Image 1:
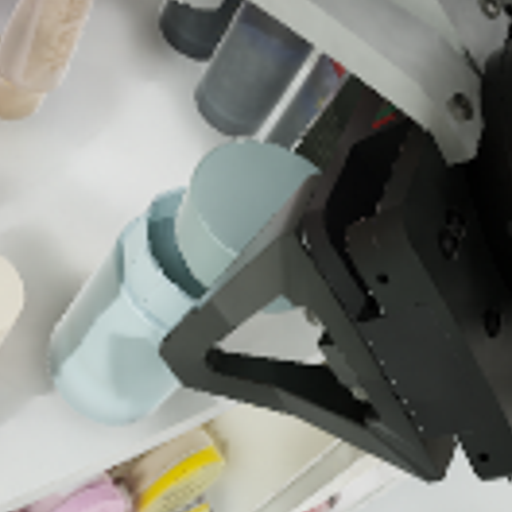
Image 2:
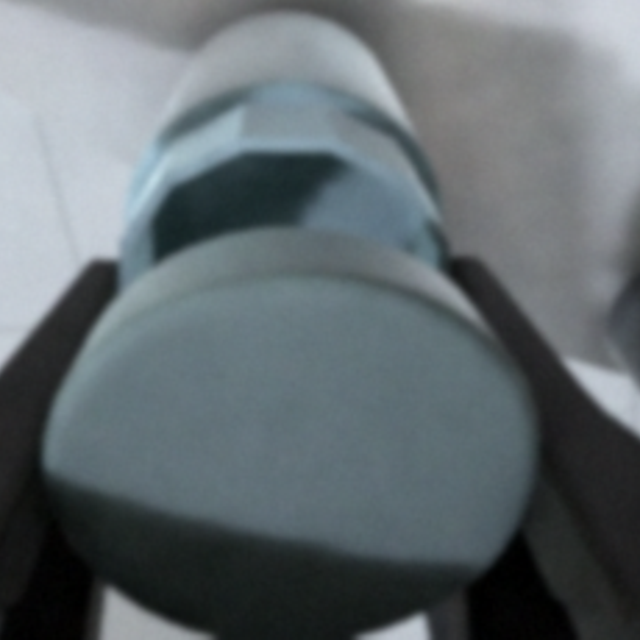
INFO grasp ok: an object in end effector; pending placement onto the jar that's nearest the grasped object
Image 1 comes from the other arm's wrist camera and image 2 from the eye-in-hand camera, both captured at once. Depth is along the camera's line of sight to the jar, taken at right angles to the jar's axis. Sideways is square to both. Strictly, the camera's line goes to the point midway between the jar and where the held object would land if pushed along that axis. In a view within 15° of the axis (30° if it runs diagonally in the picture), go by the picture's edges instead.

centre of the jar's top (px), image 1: (203, 245)
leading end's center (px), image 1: (252, 245)
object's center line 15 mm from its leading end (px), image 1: (271, 205)
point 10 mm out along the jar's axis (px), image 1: (220, 223)
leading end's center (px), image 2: (288, 410)
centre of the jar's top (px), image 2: (283, 288)
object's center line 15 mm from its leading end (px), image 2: (294, 490)
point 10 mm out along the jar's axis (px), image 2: (283, 337)
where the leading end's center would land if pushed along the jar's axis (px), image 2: (288, 359)
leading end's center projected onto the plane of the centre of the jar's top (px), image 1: (235, 266)

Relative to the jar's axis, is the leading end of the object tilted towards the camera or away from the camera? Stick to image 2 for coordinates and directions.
away

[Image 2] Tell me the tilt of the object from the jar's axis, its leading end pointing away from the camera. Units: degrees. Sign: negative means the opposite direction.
+10

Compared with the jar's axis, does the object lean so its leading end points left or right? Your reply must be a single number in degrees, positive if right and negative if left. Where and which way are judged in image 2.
-2

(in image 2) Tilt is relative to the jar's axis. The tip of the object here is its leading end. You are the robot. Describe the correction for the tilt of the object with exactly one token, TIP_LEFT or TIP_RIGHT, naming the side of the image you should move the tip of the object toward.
TIP_RIGHT

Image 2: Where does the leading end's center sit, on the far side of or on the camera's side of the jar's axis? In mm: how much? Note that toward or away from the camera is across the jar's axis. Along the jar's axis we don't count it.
far side, 10 mm

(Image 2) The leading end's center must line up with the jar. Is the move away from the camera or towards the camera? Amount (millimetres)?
towards, 10 mm

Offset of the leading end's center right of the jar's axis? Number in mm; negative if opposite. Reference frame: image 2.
+1
